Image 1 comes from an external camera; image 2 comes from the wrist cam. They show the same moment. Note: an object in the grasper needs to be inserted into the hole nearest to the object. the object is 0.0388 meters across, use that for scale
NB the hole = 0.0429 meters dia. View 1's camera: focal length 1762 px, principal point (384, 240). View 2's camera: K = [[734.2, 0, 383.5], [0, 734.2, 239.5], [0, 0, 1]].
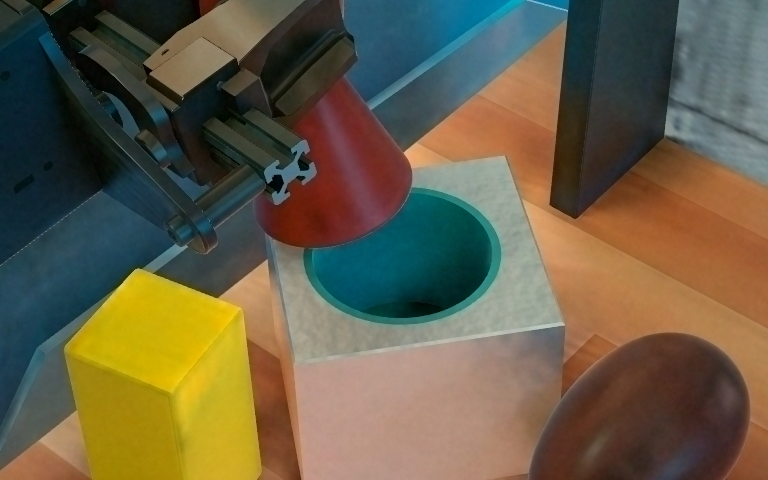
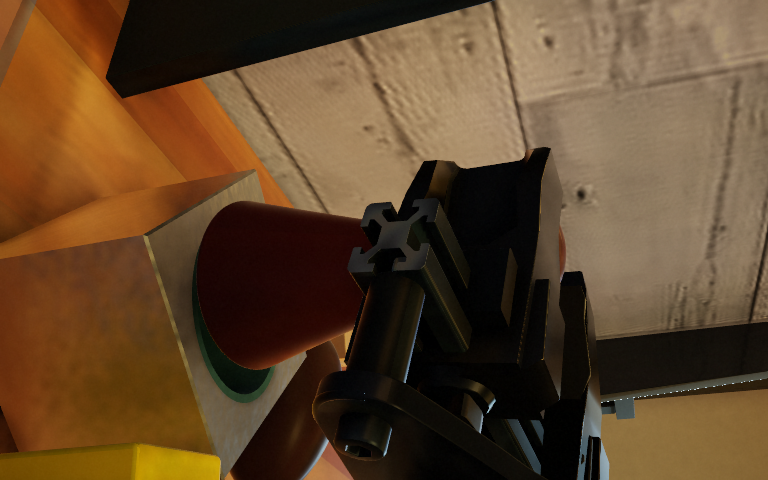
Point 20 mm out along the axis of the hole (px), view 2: (313, 299)
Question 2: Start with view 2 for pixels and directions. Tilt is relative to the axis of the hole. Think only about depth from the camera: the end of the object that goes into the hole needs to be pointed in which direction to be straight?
Toward the camera
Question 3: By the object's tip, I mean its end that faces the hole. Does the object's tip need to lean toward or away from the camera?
It needs to lean toward the camera.
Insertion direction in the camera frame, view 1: [0.03, 0.72, 0.69]
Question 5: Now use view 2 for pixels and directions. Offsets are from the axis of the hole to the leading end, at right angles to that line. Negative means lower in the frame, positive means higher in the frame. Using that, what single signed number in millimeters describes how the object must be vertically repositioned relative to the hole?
-5.6 mm
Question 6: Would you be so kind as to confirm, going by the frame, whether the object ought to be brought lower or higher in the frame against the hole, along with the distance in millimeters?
Lower, 5.6 mm
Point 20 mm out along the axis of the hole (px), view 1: (400, 190)
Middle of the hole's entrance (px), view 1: (402, 253)
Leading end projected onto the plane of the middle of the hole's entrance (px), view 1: (335, 230)
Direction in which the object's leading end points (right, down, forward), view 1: [0.22, 0.72, 0.66]
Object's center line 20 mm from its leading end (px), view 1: (312, 129)
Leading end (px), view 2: (251, 284)
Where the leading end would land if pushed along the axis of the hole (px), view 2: (204, 291)
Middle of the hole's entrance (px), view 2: (240, 309)
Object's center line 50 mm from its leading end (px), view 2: (452, 258)
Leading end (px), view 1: (333, 193)
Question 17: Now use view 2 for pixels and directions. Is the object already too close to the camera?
Yes
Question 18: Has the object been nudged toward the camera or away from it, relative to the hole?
Toward it
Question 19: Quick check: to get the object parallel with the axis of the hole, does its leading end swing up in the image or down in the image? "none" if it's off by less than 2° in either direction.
none
